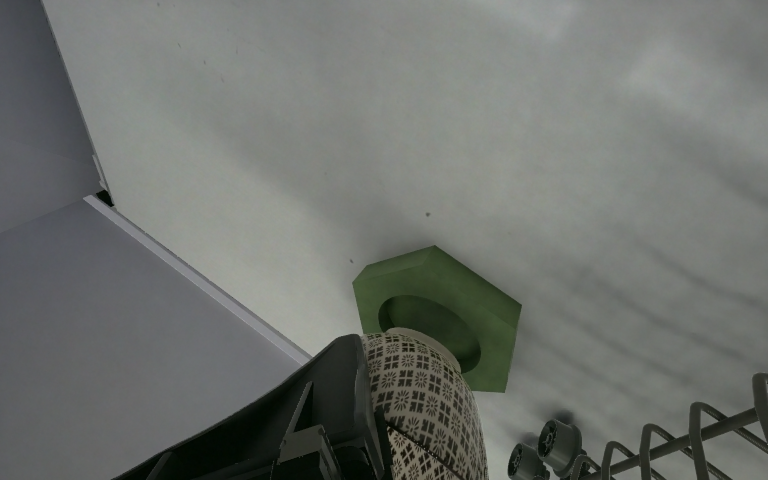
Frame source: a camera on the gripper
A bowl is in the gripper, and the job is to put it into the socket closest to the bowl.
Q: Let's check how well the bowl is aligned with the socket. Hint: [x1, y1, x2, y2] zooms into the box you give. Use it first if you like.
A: [300, 200, 540, 440]
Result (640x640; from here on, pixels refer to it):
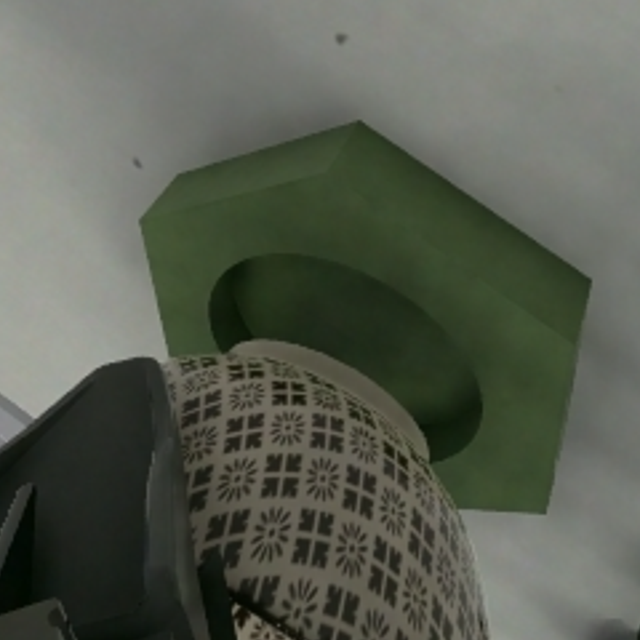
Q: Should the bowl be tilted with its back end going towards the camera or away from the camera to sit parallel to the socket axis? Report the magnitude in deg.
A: Towards, 6°
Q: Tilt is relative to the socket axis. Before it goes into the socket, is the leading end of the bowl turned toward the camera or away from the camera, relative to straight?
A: toward
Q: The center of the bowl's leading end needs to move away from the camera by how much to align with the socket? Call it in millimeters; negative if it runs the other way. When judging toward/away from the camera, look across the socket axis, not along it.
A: 10.7
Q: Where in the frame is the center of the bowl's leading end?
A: (322, 410)
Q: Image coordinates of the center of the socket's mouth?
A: (335, 365)
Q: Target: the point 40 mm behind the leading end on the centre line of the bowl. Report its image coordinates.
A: (248, 568)
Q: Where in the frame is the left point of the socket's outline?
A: (210, 295)
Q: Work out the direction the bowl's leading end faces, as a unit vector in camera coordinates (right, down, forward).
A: [0.47, -0.62, 0.63]
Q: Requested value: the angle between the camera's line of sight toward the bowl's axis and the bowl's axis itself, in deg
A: 64°
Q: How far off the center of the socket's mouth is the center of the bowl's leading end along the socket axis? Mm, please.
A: 20.8 mm
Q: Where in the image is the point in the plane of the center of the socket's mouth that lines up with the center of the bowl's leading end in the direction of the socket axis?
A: (353, 347)
